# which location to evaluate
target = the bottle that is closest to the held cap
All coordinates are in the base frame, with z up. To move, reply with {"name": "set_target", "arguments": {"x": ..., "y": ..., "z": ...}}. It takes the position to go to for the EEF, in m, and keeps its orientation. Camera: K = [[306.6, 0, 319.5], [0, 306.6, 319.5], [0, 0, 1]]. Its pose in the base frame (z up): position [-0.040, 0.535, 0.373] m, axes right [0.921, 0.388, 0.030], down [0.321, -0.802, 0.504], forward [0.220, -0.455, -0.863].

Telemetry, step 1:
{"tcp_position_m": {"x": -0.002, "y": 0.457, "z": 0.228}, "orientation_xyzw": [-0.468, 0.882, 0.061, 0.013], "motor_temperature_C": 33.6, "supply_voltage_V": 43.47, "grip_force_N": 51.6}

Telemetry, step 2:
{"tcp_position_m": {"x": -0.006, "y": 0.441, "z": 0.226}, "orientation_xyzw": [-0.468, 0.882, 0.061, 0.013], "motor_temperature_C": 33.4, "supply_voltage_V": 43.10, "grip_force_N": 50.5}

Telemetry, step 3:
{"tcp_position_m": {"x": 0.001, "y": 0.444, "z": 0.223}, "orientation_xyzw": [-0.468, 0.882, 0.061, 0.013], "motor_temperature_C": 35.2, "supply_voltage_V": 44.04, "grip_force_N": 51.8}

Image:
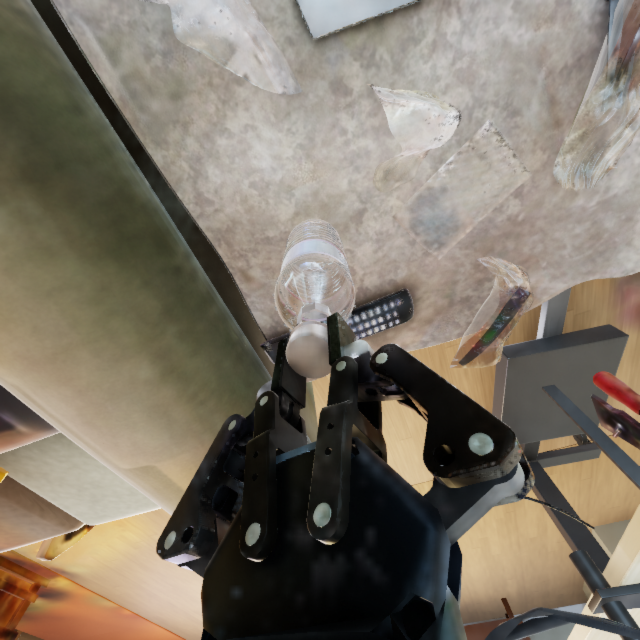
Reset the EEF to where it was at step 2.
{"name": "set_target", "arguments": {"x": -0.006, "y": 0.441, "z": 0.226}}
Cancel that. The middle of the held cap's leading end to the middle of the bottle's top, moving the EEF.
{"name": "set_target", "arguments": {"x": 0.005, "y": 0.436, "z": 0.187}}
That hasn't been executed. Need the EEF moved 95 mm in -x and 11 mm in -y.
{"name": "set_target", "arguments": {"x": -0.094, "y": 0.433, "z": 0.223}}
